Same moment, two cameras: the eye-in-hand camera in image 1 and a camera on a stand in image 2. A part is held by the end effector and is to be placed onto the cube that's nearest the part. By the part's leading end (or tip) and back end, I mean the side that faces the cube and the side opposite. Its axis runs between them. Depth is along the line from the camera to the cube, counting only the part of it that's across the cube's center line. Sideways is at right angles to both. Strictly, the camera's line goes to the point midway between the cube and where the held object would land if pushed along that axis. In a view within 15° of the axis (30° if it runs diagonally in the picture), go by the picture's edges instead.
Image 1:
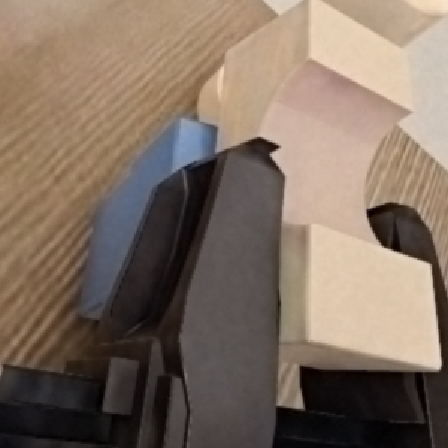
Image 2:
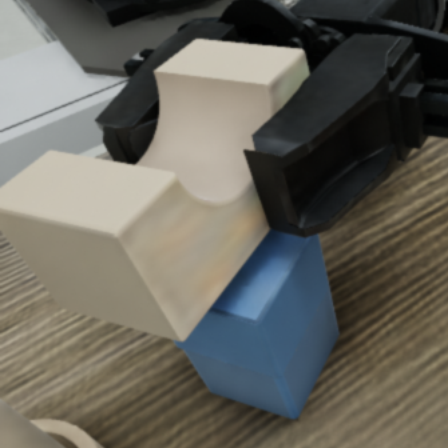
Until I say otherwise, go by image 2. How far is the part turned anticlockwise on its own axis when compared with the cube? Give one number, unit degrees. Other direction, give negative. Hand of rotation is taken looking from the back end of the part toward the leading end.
-1.2
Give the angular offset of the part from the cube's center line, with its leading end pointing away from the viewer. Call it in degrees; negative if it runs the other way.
-8.8
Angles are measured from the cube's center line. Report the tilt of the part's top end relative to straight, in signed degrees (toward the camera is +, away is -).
-8.8°
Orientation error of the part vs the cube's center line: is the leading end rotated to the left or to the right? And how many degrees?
0.9° right
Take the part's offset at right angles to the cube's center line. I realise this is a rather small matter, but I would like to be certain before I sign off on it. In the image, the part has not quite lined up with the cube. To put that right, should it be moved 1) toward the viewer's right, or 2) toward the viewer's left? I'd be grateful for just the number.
1
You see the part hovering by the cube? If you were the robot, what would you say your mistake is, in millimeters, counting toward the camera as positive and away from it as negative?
-5.7 mm
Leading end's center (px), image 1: [267, 197]
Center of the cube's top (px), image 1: [232, 189]
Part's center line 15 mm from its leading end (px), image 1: [317, 179]
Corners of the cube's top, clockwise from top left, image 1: [175, 111], [286, 145], [293, 271], [164, 245]
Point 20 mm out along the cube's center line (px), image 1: [284, 152]
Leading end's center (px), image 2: [211, 223]
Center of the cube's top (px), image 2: [231, 254]
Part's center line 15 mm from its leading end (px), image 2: [187, 171]
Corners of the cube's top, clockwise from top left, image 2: [208, 194], [319, 223], [259, 327], [135, 289]
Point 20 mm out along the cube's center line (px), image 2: [207, 195]
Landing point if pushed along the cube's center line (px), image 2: [218, 240]
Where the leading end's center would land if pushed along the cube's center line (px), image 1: [253, 206]
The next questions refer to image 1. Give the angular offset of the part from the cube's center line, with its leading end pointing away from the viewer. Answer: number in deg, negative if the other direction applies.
-1.9
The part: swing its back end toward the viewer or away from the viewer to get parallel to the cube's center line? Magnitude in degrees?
1.9° toward
